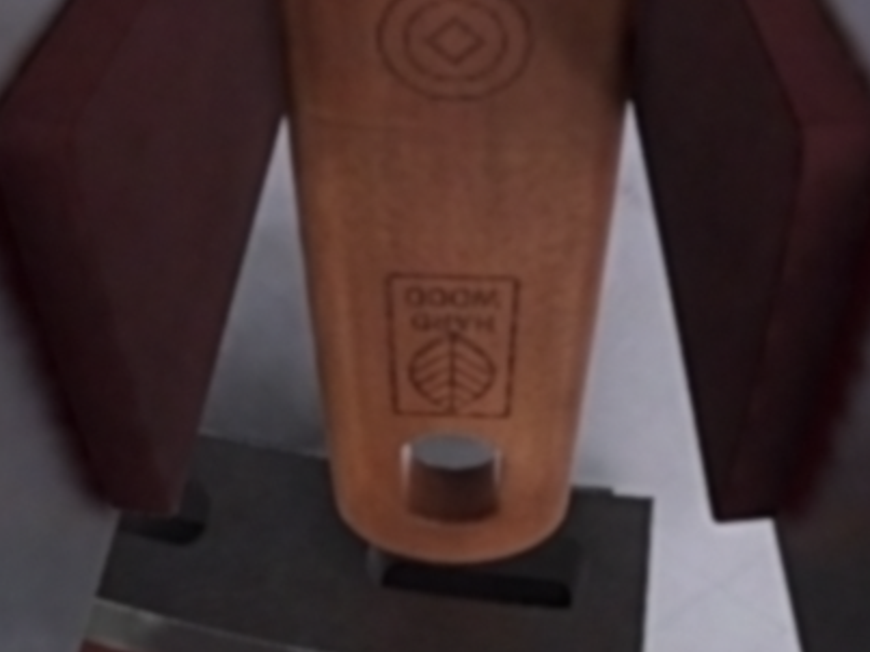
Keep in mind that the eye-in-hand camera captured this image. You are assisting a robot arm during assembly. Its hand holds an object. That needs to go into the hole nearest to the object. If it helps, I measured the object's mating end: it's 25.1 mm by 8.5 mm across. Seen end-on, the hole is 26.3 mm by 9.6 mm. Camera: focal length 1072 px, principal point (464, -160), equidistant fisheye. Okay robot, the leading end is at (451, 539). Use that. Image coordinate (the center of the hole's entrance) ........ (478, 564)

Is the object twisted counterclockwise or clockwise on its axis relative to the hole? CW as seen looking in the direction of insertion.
Counterclockwise

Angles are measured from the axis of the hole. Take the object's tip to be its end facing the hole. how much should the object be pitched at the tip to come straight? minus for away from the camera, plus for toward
-10.0°

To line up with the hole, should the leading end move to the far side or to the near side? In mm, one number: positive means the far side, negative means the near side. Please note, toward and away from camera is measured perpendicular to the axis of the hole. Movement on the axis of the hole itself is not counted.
-2.2

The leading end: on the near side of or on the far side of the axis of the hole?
Far side

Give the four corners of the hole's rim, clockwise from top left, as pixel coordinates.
(376, 513), (591, 539), (584, 611), (361, 584)

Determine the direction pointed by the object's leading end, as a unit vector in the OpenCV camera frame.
[-0.01, 0.90, 0.43]

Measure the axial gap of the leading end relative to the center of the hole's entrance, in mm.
3.2

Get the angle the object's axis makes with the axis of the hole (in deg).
10.0
